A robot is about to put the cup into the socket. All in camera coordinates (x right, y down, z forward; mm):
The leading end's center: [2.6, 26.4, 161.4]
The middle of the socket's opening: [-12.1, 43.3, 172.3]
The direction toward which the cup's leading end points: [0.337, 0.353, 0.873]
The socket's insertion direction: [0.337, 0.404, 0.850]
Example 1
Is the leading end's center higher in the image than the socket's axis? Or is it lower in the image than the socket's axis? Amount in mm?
Higher, 10.6 mm
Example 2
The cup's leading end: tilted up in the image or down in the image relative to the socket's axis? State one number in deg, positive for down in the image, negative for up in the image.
-3
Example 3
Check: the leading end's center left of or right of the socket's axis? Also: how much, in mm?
Right, 19.6 mm
